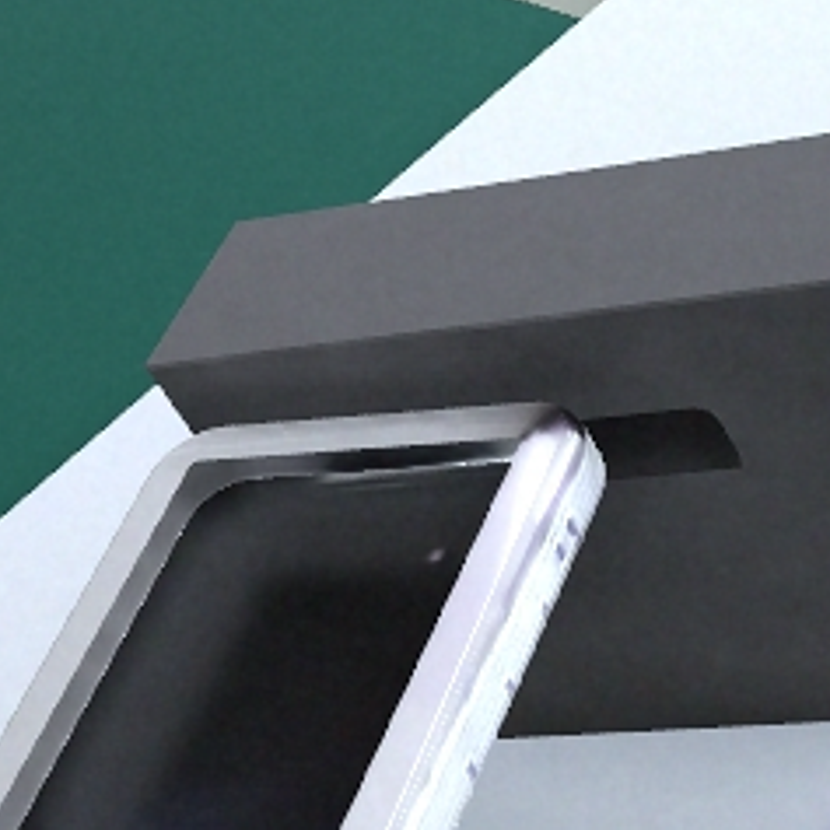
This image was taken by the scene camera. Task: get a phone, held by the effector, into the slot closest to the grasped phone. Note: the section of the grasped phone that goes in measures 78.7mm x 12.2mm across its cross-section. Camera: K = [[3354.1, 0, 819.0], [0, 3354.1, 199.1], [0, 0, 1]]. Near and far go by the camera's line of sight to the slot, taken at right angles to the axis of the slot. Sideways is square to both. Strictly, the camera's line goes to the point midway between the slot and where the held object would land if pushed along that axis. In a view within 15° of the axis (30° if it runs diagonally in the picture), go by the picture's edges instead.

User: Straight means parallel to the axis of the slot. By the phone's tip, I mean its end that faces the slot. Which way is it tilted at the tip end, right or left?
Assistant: left
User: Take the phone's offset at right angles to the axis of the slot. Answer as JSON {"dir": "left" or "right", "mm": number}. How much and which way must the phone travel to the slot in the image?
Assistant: {"dir": "right", "mm": 17.5}
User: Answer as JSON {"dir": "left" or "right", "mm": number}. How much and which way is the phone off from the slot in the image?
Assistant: {"dir": "left", "mm": 17.5}
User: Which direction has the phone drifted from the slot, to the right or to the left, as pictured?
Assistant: It has drifted to the left.
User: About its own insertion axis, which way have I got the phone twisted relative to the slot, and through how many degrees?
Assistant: Clockwise, through 3 degrees.
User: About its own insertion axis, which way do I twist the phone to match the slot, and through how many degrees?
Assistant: Counterclockwise, through 3 degrees.
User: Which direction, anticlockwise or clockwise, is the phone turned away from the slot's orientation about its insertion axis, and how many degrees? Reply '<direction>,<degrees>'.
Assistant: clockwise,3
